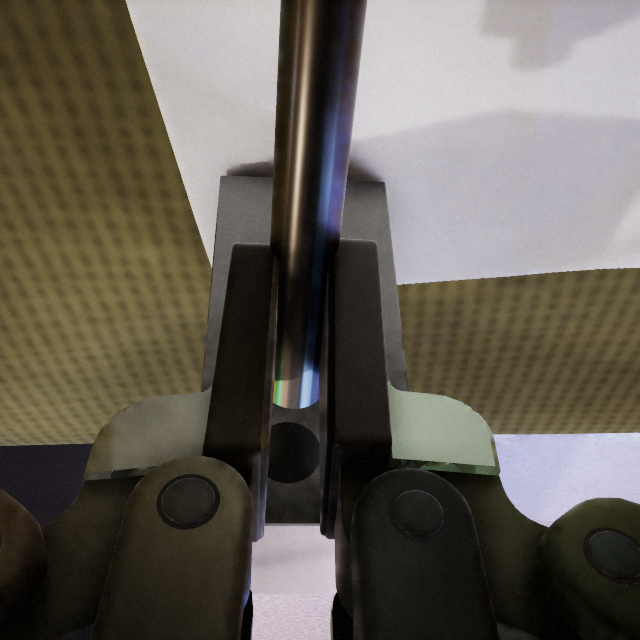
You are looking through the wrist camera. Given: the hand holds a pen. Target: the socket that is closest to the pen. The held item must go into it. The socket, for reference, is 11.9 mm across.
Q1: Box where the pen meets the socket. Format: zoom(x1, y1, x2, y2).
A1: zoom(90, 210, 440, 560)
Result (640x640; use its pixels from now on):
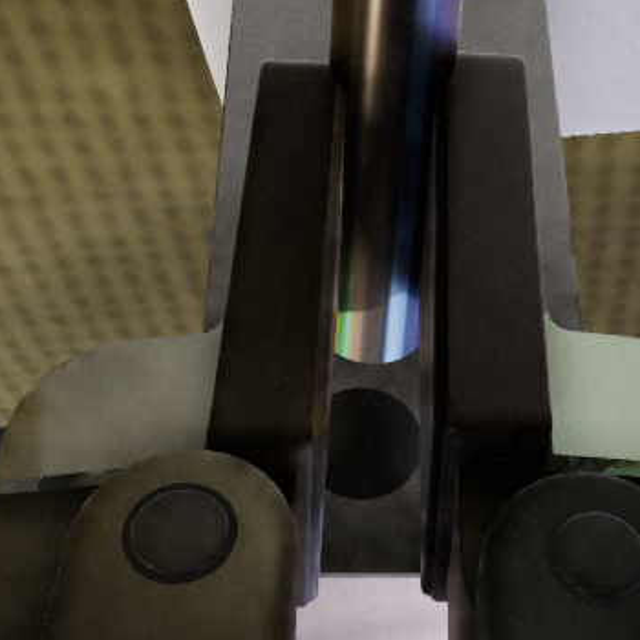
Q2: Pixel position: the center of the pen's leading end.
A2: (371, 331)
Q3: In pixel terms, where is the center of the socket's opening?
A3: (361, 442)
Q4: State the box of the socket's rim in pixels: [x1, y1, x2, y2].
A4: [300, 387, 422, 499]
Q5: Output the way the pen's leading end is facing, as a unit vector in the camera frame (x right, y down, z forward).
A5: [-0.08, 0.78, 0.62]
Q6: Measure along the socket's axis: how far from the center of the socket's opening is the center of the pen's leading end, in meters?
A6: 0.0153 m
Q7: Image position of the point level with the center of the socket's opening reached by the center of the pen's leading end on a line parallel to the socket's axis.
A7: (364, 409)
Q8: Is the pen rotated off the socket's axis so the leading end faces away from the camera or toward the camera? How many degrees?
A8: Toward, 15°
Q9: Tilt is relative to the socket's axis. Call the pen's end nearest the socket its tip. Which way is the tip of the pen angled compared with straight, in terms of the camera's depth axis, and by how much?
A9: Toward the camera, 15°
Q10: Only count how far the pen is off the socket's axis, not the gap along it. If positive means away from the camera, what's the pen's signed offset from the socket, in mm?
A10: +3.5 mm
